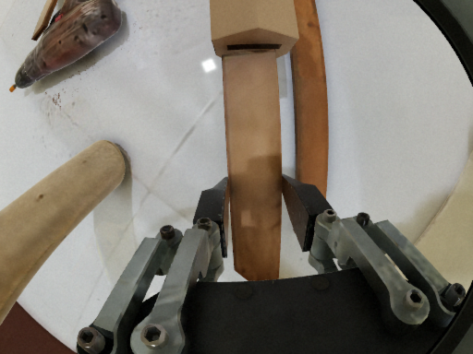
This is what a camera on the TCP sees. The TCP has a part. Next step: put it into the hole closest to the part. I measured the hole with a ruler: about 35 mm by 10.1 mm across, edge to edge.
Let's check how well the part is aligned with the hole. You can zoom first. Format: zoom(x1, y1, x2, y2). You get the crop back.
zoom(130, 0, 390, 260)
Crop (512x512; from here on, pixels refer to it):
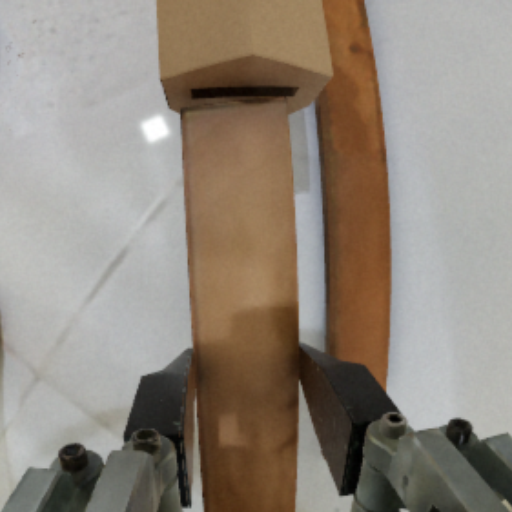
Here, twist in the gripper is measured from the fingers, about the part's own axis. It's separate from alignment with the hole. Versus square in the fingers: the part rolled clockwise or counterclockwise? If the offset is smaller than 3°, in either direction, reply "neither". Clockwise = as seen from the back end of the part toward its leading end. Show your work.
Across its leading end, its midline runs from [183, 109] to [286, 100]
Square in the fingers, that would run from [181, 106] to [285, 103]
So it's rolled about 9° counterclockwise
Answer: Counterclockwise
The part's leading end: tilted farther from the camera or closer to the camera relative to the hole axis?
Farther
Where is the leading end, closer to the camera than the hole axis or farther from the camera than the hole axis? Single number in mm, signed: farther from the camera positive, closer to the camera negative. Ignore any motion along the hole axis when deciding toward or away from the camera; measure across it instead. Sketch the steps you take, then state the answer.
Leading end at [234, 103], hole at [244, 91]
Gap along the axis ≈ 4.6 mm
Pushed straight in, it lands at [233, 91]
Its miss has a component of 0.9 px closer to the camera
Scale that way ≈ 1.02 px/mm
Offset = 0.9 / 1.02 = 0.9 mm
Answer: -0.9
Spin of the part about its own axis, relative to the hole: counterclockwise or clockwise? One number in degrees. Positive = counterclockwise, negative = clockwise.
9
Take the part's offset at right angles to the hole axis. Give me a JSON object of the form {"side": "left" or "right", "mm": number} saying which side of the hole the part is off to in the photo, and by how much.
{"side": "left", "mm": 3.6}
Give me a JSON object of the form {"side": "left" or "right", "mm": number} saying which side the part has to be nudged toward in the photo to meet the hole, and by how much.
{"side": "right", "mm": 3.6}
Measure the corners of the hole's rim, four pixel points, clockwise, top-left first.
[189, 88], [299, 86], [293, 96], [191, 99]
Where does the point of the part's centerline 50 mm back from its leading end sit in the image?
[243, 252]
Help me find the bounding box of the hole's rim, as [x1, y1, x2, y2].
[189, 86, 299, 99]
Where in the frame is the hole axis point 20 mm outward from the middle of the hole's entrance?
[248, 147]
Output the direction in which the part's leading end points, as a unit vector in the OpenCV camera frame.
[-0.05, -0.98, -0.21]
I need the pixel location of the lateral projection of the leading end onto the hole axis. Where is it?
[245, 104]
